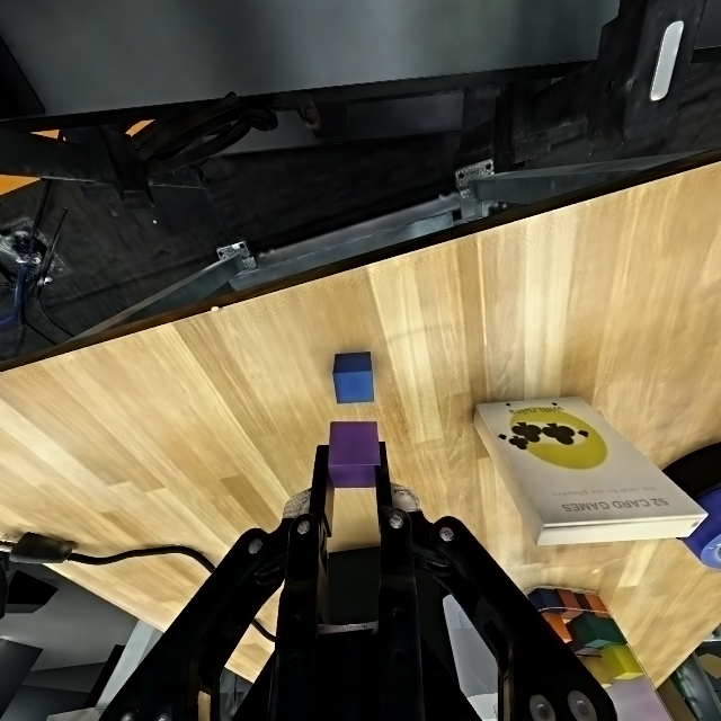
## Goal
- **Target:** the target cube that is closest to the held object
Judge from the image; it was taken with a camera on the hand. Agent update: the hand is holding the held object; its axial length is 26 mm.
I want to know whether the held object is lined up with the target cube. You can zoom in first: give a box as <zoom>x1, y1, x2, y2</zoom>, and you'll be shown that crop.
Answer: <zoom>280, 350, 440, 510</zoom>
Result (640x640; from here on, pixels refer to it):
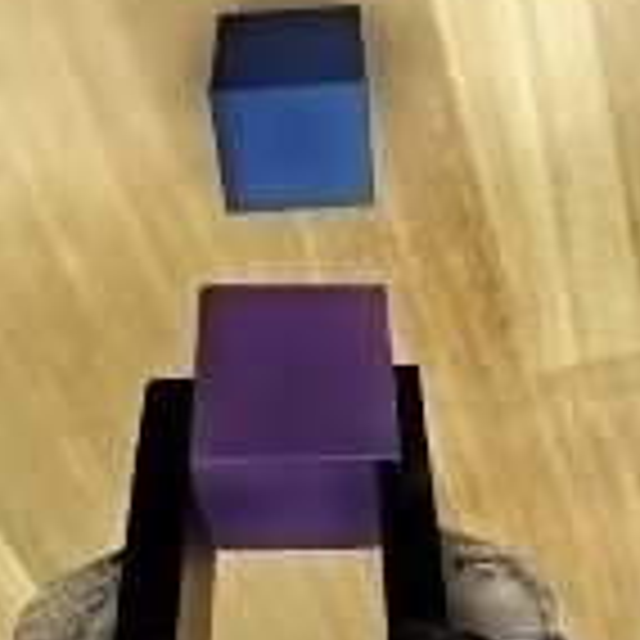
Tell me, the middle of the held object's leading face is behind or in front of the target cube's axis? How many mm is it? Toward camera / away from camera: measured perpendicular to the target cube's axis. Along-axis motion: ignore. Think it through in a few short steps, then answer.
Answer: Leading end at (291, 335), target cube at (294, 151)
Gap along the axis ≈ 32.5 mm
Pushed straight on, it lands at (292, 193)
Its miss has a component of 41.5 px away from the viewer
Scale that way ≈ 4.8 px/mm
Offset = 41.5 / 4.8 = 8.6 mm
So: Behind, 8.6 mm
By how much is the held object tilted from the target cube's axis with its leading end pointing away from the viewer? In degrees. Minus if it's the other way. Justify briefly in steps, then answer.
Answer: Leading end at (291, 335)
20 mm back along its center line: (293, 467)
If it were straight, that would be at (291, 449)
The difference has a component of 21.2 px away from the viewer
At about 5.15 px/mm, that's 21.2 / 5.15 = 4.1 mm
Its tail end leans asin(4.1 / 20) = 12° that way, so its leading end points toward the viewer
So: -12
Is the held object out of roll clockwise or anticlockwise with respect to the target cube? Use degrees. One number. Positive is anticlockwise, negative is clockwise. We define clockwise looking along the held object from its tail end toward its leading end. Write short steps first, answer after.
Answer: Across its leading end, its midline runs from (202, 335) to (380, 334)
Matched to the target cube, that would run from (203, 340) to (380, 329)
So it's rolled about 6° clockwise
So: -6
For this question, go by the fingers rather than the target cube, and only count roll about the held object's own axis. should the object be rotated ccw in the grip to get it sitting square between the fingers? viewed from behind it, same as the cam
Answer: yes
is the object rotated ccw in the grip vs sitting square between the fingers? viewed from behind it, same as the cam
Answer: no
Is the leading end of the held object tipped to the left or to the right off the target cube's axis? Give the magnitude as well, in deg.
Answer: Left, 1 degree
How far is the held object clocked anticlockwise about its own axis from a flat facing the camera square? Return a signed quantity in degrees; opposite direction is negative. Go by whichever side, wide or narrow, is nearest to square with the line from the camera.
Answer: -1
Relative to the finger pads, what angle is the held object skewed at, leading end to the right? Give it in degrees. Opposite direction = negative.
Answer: 0
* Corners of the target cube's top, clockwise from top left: (206, 91), (369, 80), (376, 207), (225, 217)
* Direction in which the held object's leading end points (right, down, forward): [-0.03, -0.68, 0.73]
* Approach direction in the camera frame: [-0.02, -0.51, 0.86]
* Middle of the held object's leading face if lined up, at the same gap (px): (293, 290)
